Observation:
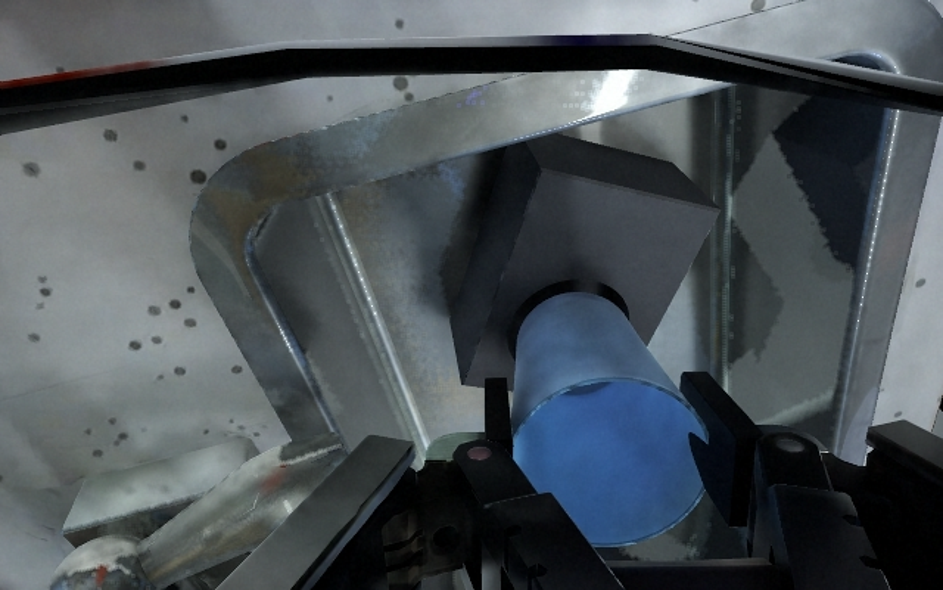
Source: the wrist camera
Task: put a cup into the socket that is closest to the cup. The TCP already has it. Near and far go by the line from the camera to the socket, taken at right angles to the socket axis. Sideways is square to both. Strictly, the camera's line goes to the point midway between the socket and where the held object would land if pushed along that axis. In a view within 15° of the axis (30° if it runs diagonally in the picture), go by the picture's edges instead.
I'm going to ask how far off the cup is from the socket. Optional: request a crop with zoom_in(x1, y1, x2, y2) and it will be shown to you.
zoom_in(360, 190, 760, 590)
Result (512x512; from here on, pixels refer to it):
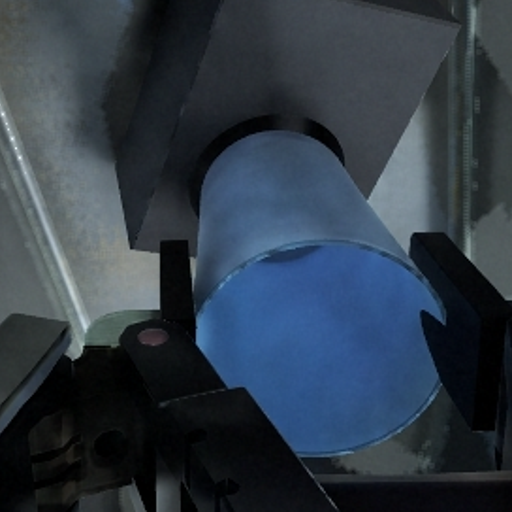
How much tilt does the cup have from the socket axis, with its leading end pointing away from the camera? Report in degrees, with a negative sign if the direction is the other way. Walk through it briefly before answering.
Leading end at [274, 197]
50 mm back along its center line: [304, 305]
If it were straight, that would be at [338, 344]
The difference has a component of 41.6 px closer to the camera
At about 3.17 px/mm, that's 41.6 / 3.17 = 13.1 mm
Its back end leans asin(13.1 / 50) = 15° that way, so its leading end points farther from the camera
So: 15
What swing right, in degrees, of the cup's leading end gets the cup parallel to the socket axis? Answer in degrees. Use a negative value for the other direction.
-4
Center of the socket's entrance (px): [267, 181]
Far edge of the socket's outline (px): [290, 234]
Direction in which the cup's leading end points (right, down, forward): [0.03, -0.37, 0.93]
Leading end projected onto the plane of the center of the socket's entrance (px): [267, 181]
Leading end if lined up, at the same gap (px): [274, 197]
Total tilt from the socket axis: 16°
